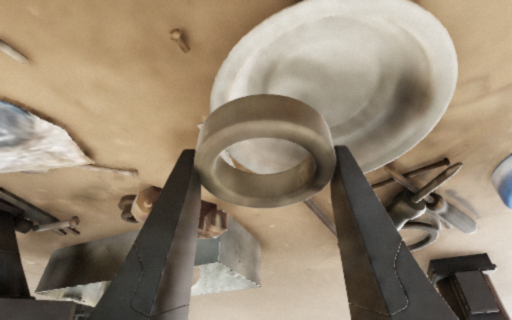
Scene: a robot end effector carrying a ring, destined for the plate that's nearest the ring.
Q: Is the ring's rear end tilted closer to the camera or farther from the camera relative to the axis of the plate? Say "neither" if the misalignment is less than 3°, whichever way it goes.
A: neither
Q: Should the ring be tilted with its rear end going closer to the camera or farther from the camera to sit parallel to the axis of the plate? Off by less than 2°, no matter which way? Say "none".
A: none
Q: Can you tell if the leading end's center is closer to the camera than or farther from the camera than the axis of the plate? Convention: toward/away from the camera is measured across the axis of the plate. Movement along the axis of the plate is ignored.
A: Closer
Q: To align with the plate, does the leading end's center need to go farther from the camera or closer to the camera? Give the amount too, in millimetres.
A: 13.7 mm farther
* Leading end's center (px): (264, 145)
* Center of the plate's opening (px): (326, 119)
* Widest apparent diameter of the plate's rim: 237 px
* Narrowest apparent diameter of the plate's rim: 165 px
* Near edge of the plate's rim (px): (323, 9)
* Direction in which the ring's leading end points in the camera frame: [0.00, -0.77, 0.63]
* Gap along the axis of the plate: 22.3 mm
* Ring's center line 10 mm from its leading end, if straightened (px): (264, 166)
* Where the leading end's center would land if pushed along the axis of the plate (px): (262, 106)
